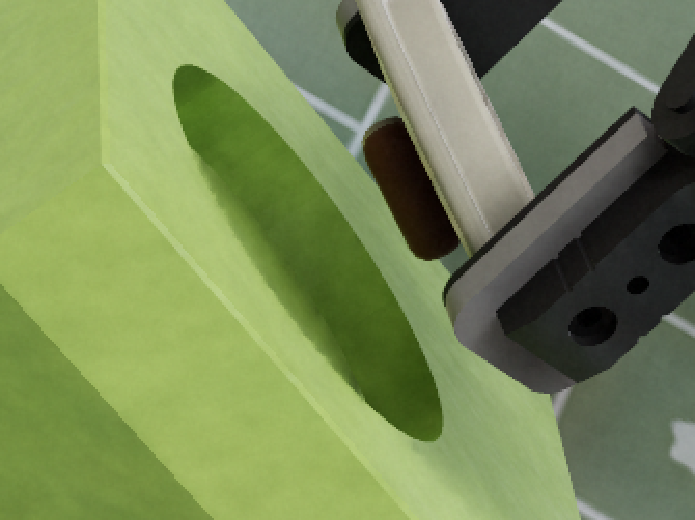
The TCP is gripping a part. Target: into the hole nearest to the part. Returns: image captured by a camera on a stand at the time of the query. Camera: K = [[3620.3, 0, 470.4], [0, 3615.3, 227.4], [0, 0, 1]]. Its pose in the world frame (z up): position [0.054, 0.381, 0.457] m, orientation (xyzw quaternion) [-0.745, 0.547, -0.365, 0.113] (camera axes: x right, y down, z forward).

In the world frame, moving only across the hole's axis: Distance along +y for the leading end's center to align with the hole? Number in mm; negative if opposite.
-1.4
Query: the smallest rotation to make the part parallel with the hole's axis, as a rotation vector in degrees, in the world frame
[-11, -4, 3]
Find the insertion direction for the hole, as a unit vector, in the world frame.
[-0.39, 0.48, -0.79]
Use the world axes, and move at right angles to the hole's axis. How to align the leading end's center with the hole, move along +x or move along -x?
+x
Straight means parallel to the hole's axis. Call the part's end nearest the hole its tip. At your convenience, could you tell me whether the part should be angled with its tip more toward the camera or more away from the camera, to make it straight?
Away
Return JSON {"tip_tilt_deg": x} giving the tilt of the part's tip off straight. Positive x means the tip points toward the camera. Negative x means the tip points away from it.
{"tip_tilt_deg": 8}
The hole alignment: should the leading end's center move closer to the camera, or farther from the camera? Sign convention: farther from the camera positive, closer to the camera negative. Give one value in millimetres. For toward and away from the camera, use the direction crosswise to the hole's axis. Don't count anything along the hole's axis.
5.0
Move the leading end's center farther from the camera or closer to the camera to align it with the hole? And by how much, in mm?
farther, 5.0 mm
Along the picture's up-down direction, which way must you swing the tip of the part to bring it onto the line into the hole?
Downward
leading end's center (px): [386, 200]
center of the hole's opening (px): [310, 251]
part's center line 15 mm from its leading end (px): [485, 153]
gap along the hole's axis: 13.9 mm
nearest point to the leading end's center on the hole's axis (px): [391, 196]
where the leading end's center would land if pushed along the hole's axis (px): [304, 257]
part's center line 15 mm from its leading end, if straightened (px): [475, 139]
